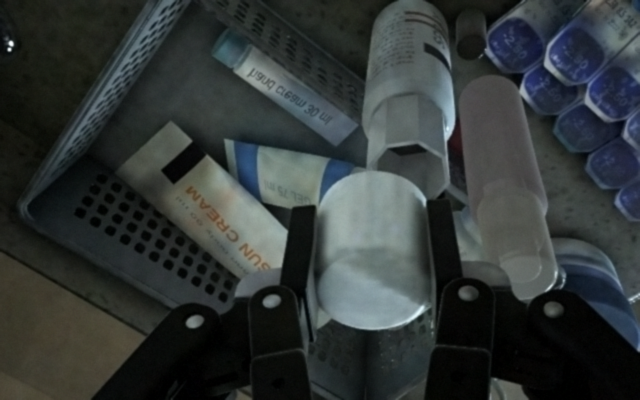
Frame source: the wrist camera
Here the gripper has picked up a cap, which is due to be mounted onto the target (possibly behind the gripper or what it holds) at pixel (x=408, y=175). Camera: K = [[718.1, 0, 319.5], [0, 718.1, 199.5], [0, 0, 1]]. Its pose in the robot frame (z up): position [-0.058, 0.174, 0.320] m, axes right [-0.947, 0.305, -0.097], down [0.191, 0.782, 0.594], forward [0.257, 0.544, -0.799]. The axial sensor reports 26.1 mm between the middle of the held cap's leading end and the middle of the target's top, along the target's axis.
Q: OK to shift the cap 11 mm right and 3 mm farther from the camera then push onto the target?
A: Yes. It's already straight, so go ahead.
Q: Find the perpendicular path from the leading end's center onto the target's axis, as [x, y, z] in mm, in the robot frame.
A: [-9.3, 6.2, 0.0]
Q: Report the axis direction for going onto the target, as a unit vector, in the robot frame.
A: [0.00, 0.00, -1.00]
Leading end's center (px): [374, 213]
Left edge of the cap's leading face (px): [319, 212]
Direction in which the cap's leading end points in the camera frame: [0.08, -0.60, 0.79]
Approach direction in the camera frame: [0.10, -0.59, 0.80]
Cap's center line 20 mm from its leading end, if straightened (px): [371, 255]
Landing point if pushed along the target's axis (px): [376, 166]
